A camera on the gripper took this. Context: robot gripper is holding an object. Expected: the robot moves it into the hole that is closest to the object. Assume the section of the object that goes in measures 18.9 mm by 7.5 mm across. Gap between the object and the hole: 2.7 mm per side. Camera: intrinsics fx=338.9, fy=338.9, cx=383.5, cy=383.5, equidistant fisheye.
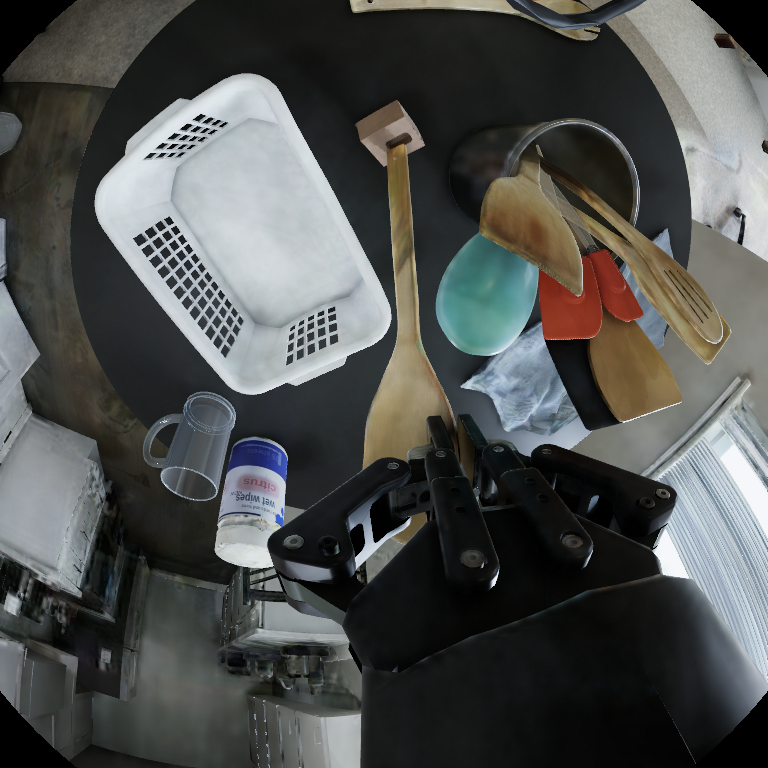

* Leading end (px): (396, 148)
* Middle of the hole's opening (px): (398, 141)
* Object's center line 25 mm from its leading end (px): (397, 163)
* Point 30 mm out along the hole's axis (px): (405, 159)
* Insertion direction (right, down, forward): [-0.15, -0.95, 0.28]
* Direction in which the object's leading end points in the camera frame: [-0.01, -0.96, 0.29]
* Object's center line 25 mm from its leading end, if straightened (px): (401, 163)
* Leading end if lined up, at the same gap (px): (399, 142)
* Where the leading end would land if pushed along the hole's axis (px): (396, 147)

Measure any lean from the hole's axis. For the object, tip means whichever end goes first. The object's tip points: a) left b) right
b

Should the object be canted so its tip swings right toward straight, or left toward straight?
Left

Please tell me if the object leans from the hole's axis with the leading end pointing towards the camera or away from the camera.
Away

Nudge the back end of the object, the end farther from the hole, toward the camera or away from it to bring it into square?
Away from it

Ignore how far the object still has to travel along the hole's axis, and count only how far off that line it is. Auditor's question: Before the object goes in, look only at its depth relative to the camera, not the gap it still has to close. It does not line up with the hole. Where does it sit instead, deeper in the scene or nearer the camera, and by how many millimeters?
Deeper in the scene, 5.8 mm

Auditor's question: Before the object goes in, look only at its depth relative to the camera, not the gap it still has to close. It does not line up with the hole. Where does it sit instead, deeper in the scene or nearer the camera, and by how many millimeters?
Deeper in the scene, 5.8 mm
